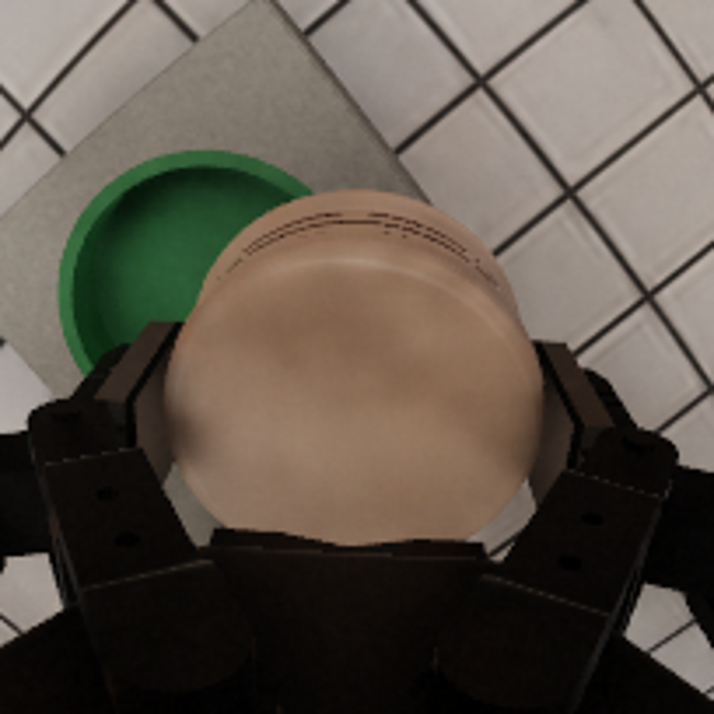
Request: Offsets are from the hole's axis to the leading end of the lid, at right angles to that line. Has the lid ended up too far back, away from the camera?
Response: No

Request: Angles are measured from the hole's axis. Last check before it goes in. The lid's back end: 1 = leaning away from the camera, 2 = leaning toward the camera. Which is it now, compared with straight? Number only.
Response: 1

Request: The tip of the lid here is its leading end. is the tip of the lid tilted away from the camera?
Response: no

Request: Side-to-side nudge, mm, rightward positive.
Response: -33.1 mm
